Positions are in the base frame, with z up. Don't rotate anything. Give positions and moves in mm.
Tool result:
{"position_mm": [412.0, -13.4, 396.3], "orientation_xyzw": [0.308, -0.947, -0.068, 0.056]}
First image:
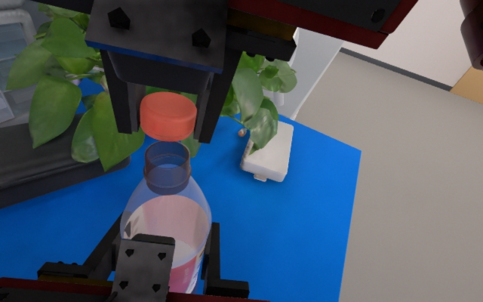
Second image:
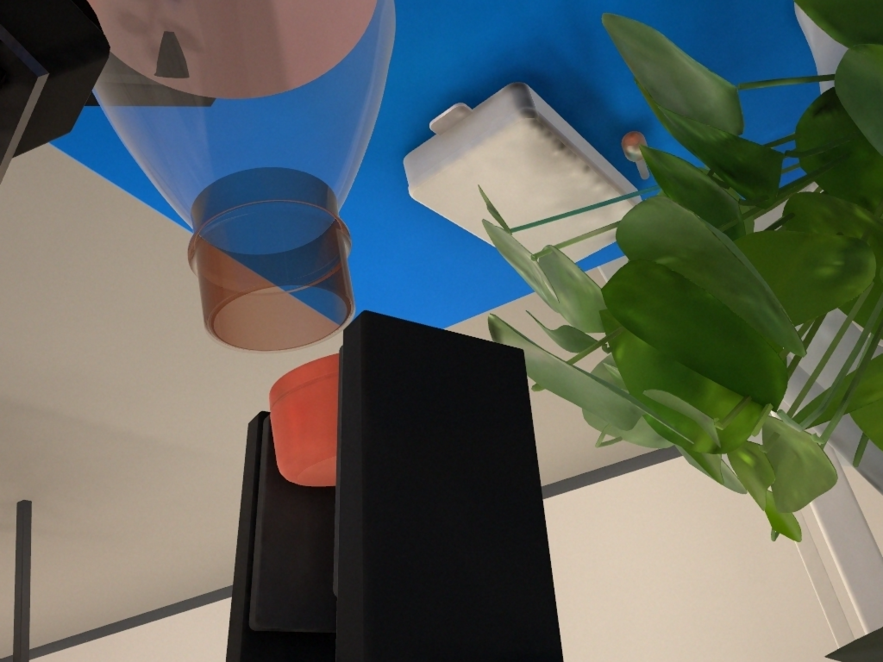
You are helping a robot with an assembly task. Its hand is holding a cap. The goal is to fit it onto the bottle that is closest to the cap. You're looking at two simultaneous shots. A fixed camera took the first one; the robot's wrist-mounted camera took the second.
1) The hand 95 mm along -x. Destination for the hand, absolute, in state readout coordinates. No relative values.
[317.0, -13.4, 396.3]

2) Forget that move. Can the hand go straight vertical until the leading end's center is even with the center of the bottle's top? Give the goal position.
[412.0, -13.4, 385.0]

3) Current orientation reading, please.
[0.308, -0.947, -0.068, 0.056]
